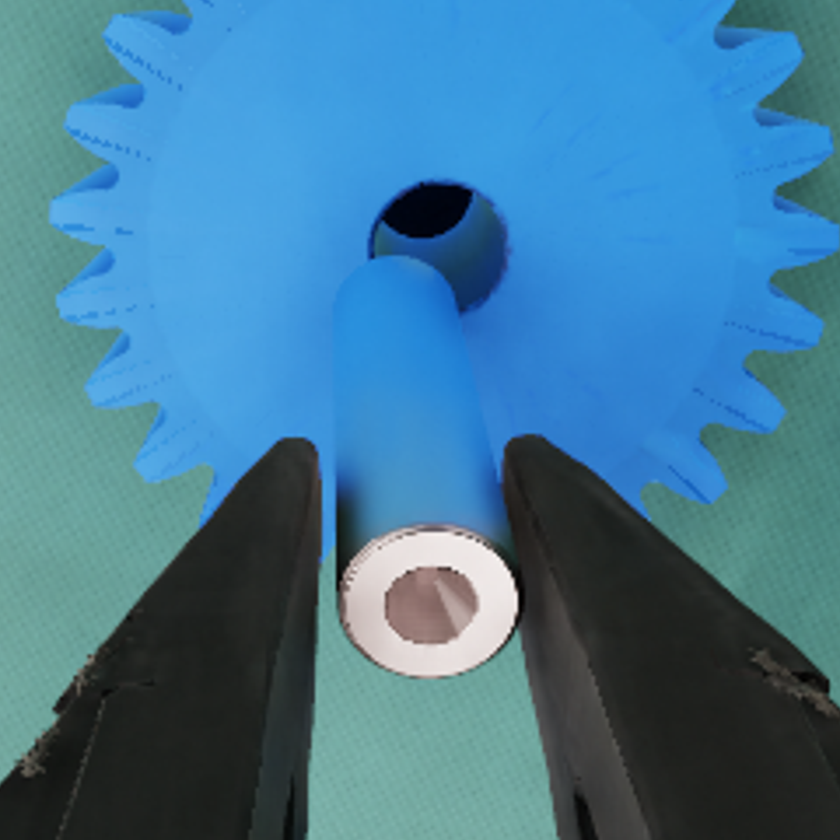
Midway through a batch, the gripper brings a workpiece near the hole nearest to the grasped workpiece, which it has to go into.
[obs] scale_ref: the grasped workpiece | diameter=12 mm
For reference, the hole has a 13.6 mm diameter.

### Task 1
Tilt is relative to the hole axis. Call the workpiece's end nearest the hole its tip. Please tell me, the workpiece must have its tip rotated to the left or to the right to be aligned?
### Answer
To the right.

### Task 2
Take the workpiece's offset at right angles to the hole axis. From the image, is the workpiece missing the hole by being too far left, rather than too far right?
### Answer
Yes

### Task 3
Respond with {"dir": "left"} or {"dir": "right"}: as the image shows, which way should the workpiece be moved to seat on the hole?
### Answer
{"dir": "right"}

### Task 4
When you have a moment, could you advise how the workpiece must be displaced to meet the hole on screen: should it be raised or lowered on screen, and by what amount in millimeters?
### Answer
Raised, 4.4 mm

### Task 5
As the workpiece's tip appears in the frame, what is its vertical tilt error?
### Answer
Tip tilted up

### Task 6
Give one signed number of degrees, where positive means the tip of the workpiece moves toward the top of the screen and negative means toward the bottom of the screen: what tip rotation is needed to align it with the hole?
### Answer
-9

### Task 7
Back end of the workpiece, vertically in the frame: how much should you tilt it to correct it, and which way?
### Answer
9°, up
